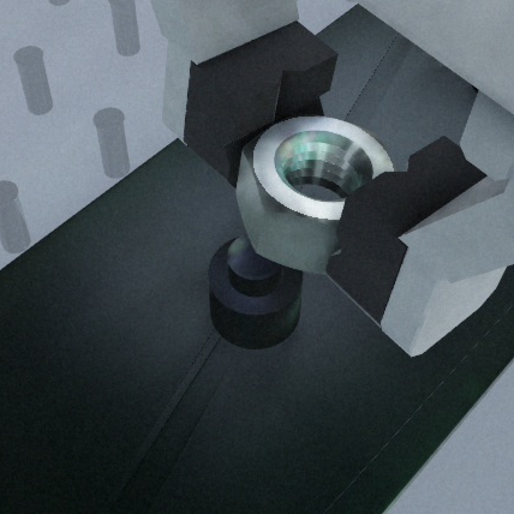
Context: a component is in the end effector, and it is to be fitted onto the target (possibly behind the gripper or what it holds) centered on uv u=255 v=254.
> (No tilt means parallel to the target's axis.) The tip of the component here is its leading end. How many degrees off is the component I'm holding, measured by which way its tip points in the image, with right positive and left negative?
-6°
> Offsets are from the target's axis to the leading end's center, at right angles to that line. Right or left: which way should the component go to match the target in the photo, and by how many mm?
Left, 7.6 mm
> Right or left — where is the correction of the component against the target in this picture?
Left
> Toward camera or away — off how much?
2.5 mm toward the camera.
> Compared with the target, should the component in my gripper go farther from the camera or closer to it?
It should go farther from the camera.
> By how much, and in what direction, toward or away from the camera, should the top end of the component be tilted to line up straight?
5° toward the camera
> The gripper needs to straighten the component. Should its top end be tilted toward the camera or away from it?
toward
